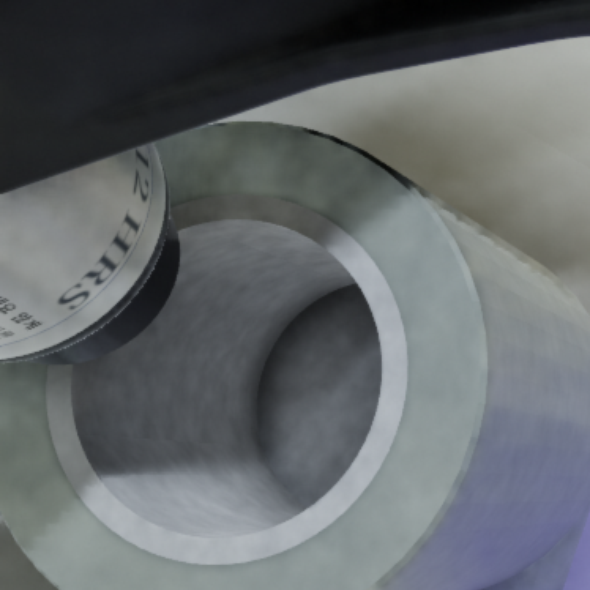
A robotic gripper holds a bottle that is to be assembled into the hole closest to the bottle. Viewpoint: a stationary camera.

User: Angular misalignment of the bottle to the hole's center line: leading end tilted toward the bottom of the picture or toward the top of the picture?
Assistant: Down
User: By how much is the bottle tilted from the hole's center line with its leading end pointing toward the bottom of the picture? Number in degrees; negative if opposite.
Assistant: 13
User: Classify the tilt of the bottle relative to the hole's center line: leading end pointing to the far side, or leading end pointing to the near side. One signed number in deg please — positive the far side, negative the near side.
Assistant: 3
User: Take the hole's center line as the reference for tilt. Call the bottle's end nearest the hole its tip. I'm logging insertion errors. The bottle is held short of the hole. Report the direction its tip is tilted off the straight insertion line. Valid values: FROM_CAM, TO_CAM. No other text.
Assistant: FROM_CAM
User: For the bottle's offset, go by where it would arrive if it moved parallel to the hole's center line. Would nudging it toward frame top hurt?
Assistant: Yes
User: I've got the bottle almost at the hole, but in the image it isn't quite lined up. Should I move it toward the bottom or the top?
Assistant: bottom
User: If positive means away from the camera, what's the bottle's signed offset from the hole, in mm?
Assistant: +9 mm
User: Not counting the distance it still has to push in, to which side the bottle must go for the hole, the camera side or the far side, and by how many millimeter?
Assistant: To the camera side, 9 mm.
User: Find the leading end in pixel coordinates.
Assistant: (74, 265)
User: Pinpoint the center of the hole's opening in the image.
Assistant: (225, 376)
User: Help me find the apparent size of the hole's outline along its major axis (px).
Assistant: 326 px
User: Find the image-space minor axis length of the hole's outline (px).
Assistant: 301 px
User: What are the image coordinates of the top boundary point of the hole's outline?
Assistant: (268, 222)
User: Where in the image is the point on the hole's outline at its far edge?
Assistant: (77, 342)
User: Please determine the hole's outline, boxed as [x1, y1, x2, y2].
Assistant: [71, 219, 381, 537]
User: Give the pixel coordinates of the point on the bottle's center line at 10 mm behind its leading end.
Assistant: (17, 220)
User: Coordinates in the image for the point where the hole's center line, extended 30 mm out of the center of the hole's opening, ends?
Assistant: (30, 342)
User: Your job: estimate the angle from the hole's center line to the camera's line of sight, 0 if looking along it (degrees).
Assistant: 26°
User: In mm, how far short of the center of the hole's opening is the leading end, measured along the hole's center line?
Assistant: 12 mm
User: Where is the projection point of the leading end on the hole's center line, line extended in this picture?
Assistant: (156, 364)
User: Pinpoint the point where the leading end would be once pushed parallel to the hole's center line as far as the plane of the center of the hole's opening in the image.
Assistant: (150, 286)
